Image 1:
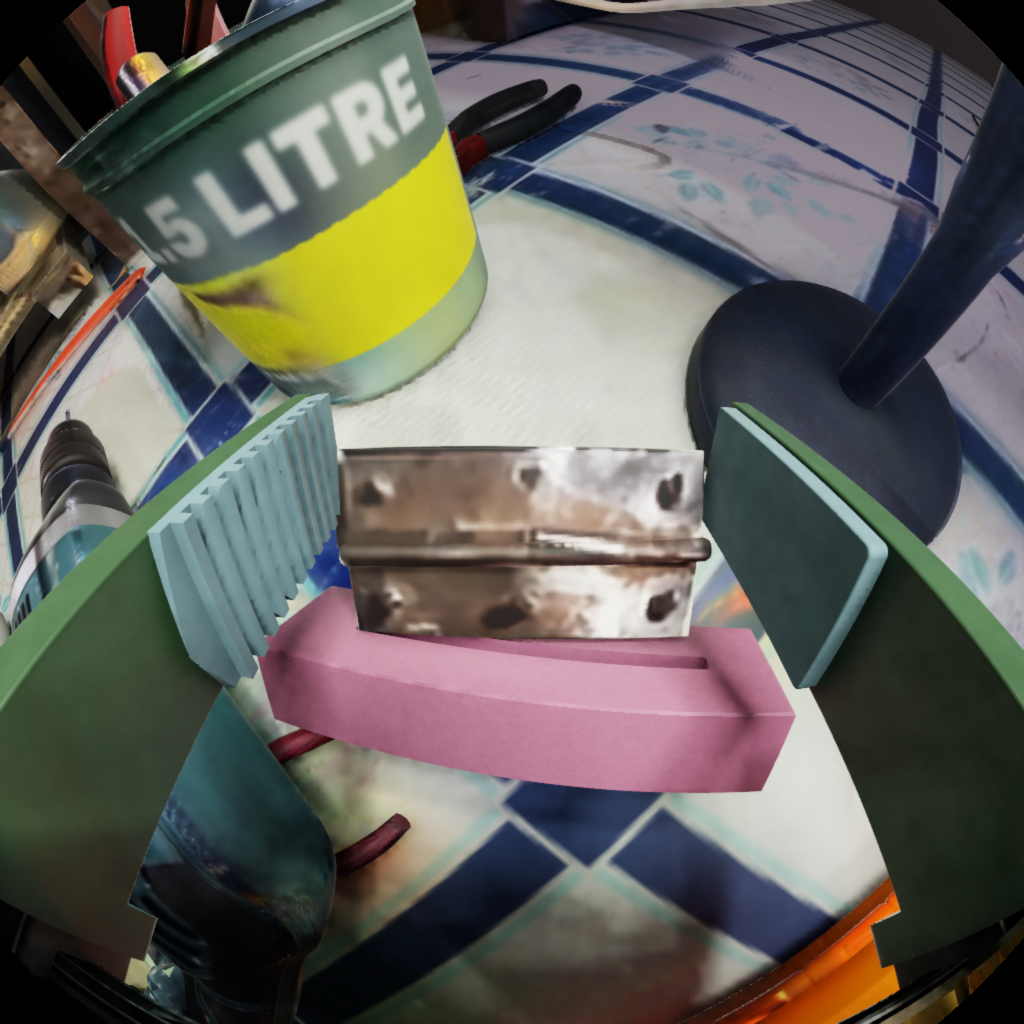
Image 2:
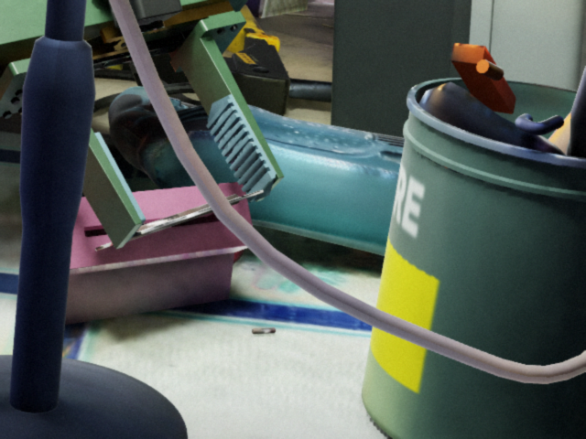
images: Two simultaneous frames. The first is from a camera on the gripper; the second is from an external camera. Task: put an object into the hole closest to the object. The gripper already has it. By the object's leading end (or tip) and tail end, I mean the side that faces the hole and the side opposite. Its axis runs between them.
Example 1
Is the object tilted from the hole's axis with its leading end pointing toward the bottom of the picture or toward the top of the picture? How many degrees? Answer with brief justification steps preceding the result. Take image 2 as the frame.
Leading end at (157, 228)
30 mm back along its center line: (189, 216)
If it were straight, that would be at (189, 215)
The difference has a component of 0.8 px toward the bottom of the picture
At about 2.19 px/mm, that's 0.8 / 2.19 = 0.4 mm
Its tail end leans asin(0.4 / 30) = 1° that way, so its leading end points toward the top of the picture
Answer: 1° up

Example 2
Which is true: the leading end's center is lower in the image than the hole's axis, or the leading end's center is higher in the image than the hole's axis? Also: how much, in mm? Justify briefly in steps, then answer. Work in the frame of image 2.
Leading end at (157, 228), hole at (154, 224)
Gap along the axis ≈ 0.9 mm
Pushed straight in, it lands at (156, 229)
Its miss has a component of 5.6 px toward the bottom of the picture
Scale that way ≈ 2.11 px/mm
Offset = 5.6 / 2.11 = 2.7 mm
Answer: 2.7 mm lower

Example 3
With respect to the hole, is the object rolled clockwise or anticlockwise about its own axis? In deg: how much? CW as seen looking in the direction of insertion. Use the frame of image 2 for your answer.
10° anticlockwise
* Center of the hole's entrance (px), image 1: (526, 649)
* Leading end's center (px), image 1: (525, 638)
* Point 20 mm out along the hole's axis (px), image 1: (530, 557)
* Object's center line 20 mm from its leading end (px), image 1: (529, 547)
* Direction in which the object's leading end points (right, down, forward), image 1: [-0.03, 0.97, 0.25]
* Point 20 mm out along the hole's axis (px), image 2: (175, 215)
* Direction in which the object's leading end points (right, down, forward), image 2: [-0.56, 0.20, 0.80]
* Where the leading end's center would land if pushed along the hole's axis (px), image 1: (525, 642)

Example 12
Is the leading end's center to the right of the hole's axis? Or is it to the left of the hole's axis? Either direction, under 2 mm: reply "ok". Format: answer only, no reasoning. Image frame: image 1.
ok
